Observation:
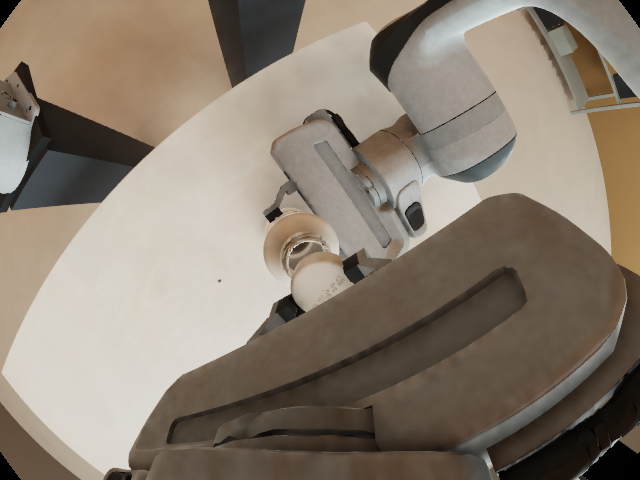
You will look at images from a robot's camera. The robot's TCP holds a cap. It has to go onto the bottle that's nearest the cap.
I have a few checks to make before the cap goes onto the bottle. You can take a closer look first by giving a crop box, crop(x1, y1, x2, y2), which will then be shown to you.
crop(250, 220, 370, 340)
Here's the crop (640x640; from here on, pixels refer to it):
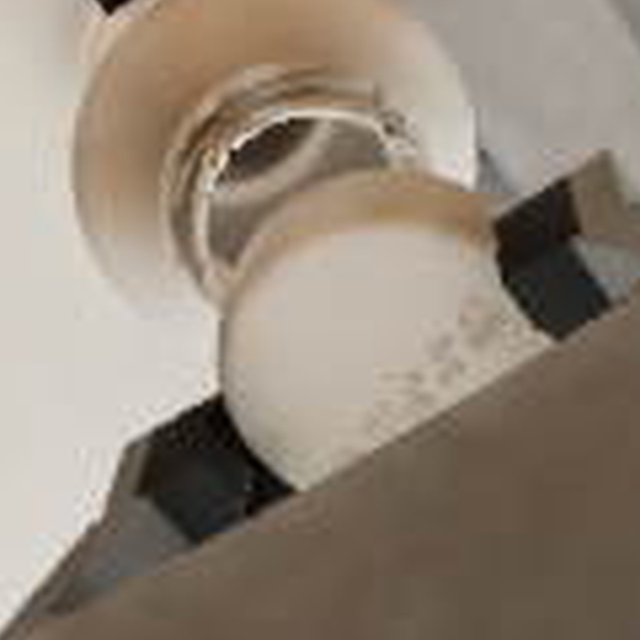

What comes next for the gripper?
Tilt the cap's tail end 15.1 degrees to the right and 7.7 degrees toward the top of the picture, pivoting on its leading end. Shift the cap 4.5 mm to the left and 5.1 mm toward the top of the picture. Then guide it straight on.
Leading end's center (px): (393,323)
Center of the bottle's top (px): (315,224)
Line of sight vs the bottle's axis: 16.5 degrees
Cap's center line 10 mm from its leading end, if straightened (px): (412,350)
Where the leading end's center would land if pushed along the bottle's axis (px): (348,259)
